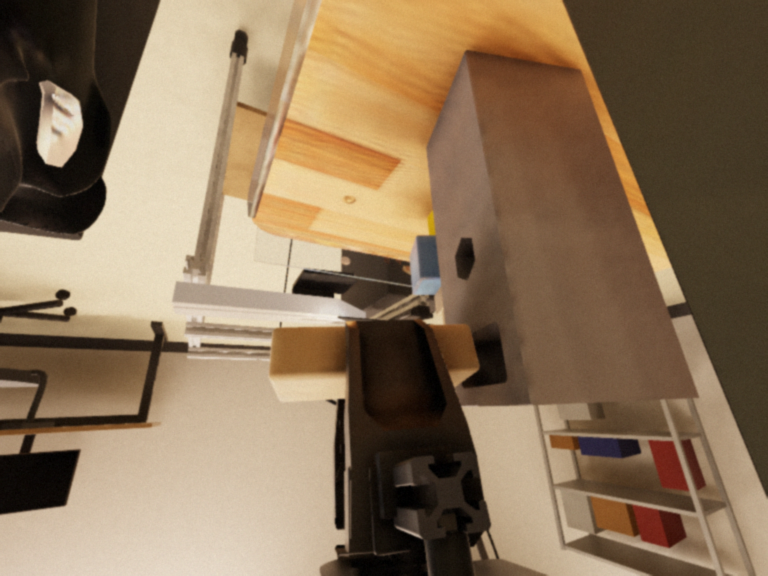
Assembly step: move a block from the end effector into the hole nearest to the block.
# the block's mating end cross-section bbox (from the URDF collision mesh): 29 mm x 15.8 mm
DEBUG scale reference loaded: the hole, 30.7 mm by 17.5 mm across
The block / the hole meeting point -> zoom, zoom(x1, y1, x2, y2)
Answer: zoom(200, 130, 550, 480)
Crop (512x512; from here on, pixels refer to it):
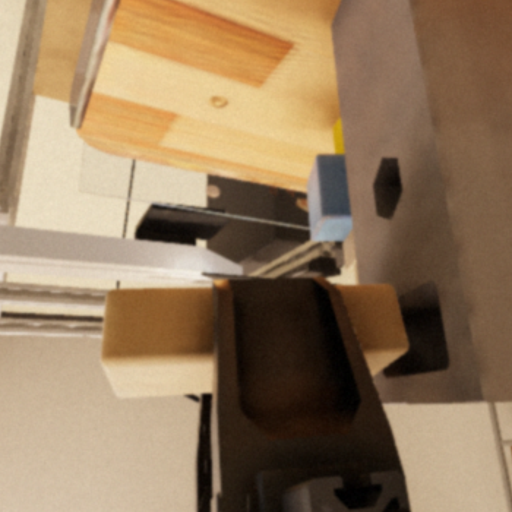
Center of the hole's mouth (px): [407, 333]
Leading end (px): [379, 336]
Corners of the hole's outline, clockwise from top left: [375, 308], [435, 278], [450, 369], [384, 378]
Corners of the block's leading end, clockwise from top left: [396, 281], [413, 350], [365, 384], [354, 326]
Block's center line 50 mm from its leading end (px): [165, 344]
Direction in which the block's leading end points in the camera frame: [0.98, 0.01, 0.19]
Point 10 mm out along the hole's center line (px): [364, 334]
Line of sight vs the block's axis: 66.0 degrees
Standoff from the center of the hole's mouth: 2.8 mm
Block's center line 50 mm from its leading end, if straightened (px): [166, 340]
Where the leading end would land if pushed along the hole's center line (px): [390, 336]
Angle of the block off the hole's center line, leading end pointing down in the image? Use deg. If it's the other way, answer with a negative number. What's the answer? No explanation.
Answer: -1.0
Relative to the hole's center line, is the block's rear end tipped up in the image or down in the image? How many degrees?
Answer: Down, 1.0 degrees
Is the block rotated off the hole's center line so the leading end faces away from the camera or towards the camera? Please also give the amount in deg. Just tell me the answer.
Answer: Away, 0.4 degrees
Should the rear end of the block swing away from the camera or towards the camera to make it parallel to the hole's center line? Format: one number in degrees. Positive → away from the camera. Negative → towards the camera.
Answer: +0.4
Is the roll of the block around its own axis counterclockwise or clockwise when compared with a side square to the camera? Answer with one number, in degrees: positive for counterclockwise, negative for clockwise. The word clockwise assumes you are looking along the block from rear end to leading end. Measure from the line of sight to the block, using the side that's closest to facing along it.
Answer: +17.8
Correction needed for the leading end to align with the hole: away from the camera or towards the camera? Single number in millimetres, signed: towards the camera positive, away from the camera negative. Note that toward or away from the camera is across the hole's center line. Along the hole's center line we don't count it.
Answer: +8.6
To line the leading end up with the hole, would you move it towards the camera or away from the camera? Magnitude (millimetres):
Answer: Towards, 8.6 mm
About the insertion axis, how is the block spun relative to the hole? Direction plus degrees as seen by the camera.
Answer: CCW 10.7°
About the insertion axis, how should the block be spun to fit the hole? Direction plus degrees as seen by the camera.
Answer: CW 10.7°
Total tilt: 1.1 degrees
